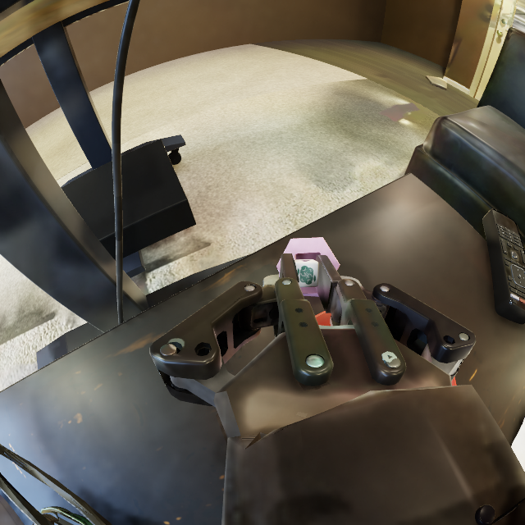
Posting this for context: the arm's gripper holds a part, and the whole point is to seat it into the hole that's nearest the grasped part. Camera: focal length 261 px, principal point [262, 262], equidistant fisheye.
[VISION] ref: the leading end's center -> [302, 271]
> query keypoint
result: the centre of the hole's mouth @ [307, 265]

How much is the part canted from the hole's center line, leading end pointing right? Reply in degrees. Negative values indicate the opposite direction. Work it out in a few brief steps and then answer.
Leading end at [302, 271]
10 mm back along its center line: [304, 273]
If it were straight, that would be at [301, 271]
The difference has a component of 3.4 px right
At about 1.54 px/mm, that's 3.4 / 1.54 = 2.2 mm
Its back end leans asin(2.2 / 10) = 13° that way, so its leading end points left
Answer: -13

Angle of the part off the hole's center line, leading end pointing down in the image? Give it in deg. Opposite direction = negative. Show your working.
Leading end at [302, 271]
10 mm back along its center line: [304, 273]
If it were straight, that would be at [301, 271]
The difference has a component of 1.6 px down in the image
At about 1.54 px/mm, that's 1.6 / 1.54 = 1.0 mm
Its back end leans asin(1.0 / 10) = 6° that way, so its leading end points up in the image
Answer: -6

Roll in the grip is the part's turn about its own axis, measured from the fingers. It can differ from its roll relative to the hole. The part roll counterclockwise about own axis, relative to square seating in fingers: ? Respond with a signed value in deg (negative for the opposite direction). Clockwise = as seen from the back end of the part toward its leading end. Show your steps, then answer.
Across its leading end, its midline runs from [290, 271] to [313, 270]
Square in the fingers, that would run from [290, 270] to [313, 271]
So it's rolled about 2° counterclockwise
Answer: +2

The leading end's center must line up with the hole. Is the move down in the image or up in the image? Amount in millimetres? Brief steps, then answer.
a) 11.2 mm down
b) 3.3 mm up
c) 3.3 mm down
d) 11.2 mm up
Leading end at [302, 271], hole at [307, 265]
Gap along the axis ≈ 4.9 mm
Pushed straight in, it lands at [302, 270]
Its miss has a component of 4.7 px down in the image
Scale that way ≈ 1.42 px/mm
Offset = 4.7 / 1.42 = 3.3 mm
Answer: b

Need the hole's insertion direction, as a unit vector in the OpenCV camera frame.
[0.21, -0.03, 0.98]

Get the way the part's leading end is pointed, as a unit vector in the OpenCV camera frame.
[-0.01, -0.13, 0.99]

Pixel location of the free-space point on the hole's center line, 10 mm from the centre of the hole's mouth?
[307, 266]

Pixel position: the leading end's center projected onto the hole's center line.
[307, 266]
